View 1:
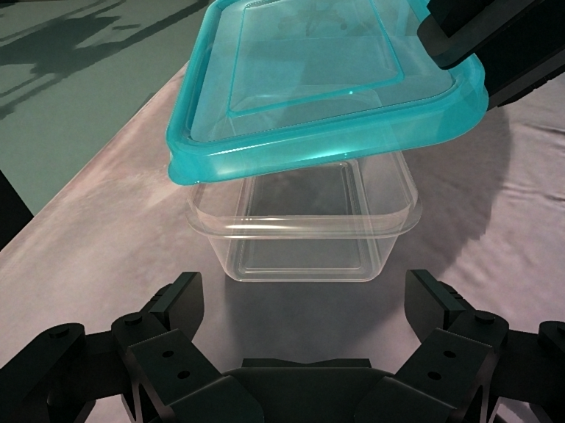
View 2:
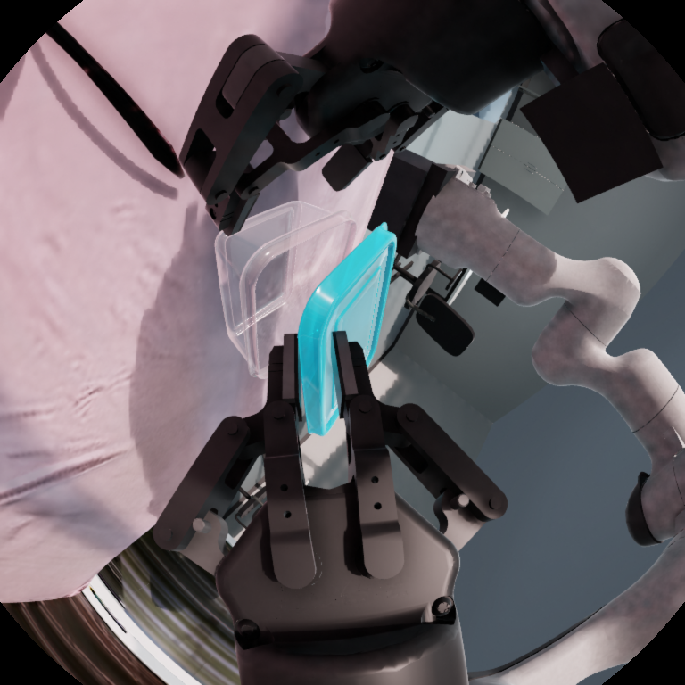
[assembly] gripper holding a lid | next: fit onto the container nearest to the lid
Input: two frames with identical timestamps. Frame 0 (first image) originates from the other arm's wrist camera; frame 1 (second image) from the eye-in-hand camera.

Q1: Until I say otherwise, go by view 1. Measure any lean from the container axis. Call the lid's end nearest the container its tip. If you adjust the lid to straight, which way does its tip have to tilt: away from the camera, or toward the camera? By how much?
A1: Toward the camera, 10 degrees
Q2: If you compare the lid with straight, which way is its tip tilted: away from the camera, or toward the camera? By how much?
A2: Away from the camera, 10 degrees
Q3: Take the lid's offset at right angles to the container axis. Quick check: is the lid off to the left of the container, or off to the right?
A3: It's off to the right.
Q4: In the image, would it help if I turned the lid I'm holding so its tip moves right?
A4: No
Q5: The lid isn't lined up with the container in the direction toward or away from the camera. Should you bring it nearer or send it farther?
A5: Farther
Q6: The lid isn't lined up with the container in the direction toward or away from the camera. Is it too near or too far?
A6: Too near
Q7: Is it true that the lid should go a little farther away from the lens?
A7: Yes
